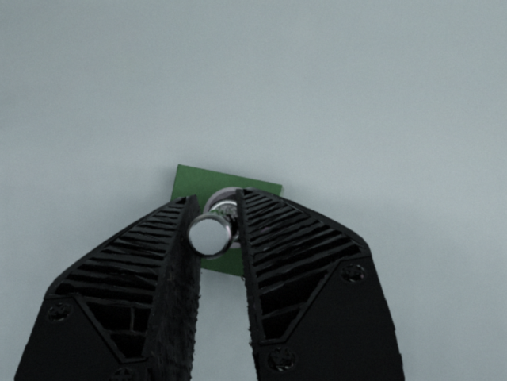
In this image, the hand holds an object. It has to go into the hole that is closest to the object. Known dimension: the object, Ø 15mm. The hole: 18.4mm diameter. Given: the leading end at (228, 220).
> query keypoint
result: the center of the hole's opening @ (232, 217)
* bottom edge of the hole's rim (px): (232, 244)
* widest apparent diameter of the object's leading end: 44 px
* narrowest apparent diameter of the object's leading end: 44 px
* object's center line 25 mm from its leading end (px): (221, 226)
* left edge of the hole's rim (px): (206, 217)
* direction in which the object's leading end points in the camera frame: [0.03, -0.01, 1.00]
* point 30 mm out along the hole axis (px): (219, 216)
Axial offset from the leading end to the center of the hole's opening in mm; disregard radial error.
Can't tell exactly when looking along the axis: probably 0 to 9 mm. A look from the side would help.
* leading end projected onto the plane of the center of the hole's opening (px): (229, 220)
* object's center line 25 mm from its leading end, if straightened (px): (216, 219)
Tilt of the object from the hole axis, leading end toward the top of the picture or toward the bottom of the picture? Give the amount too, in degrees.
4.2 deg up
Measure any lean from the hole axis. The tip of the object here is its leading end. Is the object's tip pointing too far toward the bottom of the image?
No
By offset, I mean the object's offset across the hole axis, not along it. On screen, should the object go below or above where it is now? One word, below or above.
above
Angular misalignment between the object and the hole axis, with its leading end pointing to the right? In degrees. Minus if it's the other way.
-3.3
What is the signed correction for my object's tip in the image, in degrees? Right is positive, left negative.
3.3°
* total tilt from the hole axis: 5.3 deg
